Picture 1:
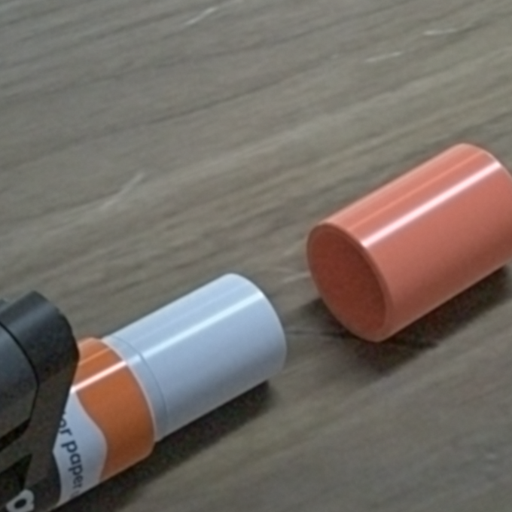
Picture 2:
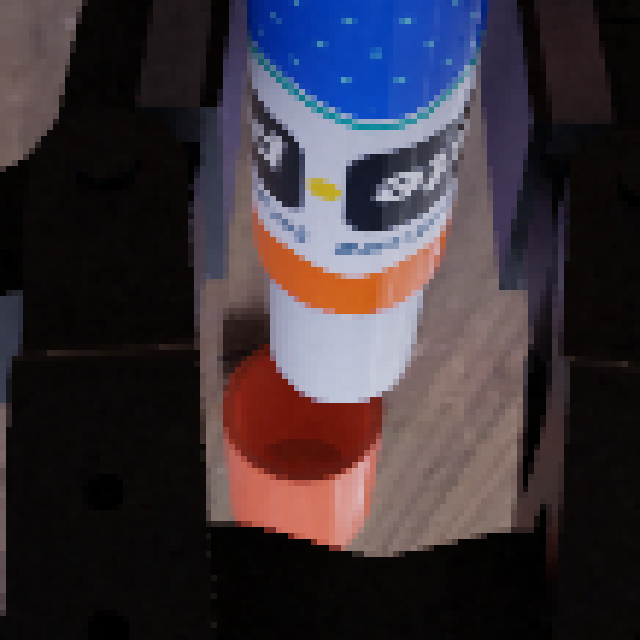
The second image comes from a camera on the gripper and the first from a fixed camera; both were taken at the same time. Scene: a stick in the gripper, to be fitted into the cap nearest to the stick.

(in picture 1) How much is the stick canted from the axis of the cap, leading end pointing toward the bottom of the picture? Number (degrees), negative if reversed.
2

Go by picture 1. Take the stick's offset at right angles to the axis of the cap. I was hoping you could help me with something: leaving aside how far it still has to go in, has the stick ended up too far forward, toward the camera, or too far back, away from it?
back

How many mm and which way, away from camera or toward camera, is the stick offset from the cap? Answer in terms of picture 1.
5.0 mm away from the camera.

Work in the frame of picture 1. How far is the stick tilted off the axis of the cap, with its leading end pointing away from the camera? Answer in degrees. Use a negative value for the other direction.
2
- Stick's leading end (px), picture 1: (251, 324)
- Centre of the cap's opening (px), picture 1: (348, 282)
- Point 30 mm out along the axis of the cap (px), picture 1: (223, 357)
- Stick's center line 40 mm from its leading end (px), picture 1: (77, 417)
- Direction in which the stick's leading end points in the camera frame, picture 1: [0.75, -0.38, 0.54]
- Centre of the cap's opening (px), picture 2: (303, 407)
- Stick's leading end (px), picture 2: (341, 337)
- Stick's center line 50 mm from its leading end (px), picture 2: (356, 150)
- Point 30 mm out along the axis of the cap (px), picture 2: (305, 312)
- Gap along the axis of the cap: 19.4 mm
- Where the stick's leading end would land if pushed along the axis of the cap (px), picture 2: (337, 396)
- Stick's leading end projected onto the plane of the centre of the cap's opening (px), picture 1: (330, 277)

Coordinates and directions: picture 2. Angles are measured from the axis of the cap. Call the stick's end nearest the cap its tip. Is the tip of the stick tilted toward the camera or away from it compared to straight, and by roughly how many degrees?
Away from the camera, 3°
